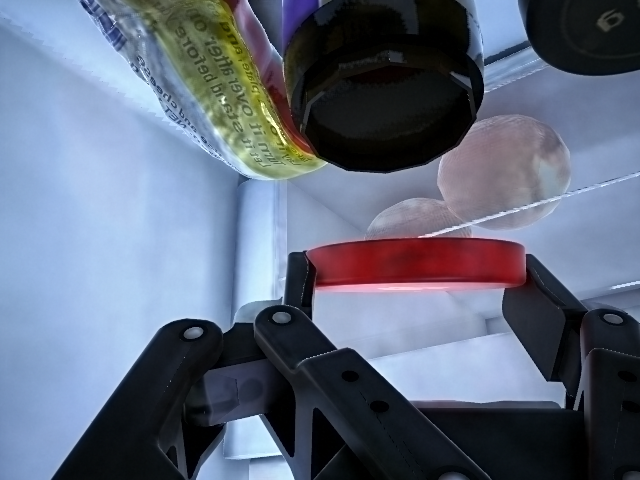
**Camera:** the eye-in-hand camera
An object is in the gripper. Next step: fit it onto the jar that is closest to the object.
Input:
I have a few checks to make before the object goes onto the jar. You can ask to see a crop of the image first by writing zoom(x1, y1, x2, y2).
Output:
zoom(220, 70, 570, 420)
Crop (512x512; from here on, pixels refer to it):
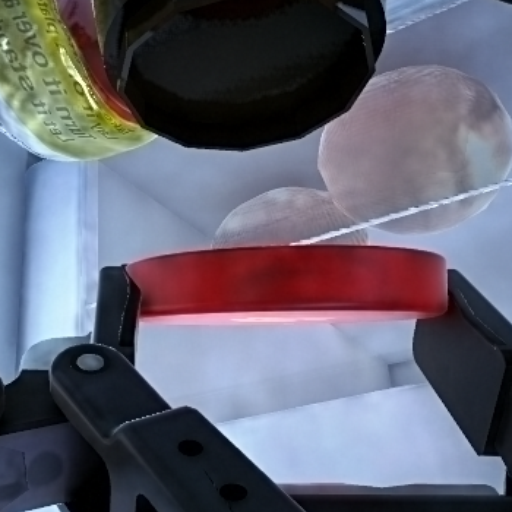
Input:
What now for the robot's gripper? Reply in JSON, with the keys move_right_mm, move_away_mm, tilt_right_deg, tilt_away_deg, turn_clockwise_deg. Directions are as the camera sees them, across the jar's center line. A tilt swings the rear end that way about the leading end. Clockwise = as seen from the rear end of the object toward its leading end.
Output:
{"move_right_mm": -3.0, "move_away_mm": -5.1, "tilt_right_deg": 4, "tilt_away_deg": -18, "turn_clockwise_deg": 0}
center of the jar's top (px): [245, 81]
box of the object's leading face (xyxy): [124, 243, 445, 280]
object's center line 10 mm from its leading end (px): [281, 314]
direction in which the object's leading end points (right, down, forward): [-0.01, -0.99, 0.13]
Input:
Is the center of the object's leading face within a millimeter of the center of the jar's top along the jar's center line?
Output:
no
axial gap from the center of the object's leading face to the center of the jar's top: 43.6 mm
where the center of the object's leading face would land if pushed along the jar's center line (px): [259, 93]
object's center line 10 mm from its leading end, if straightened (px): [285, 311]
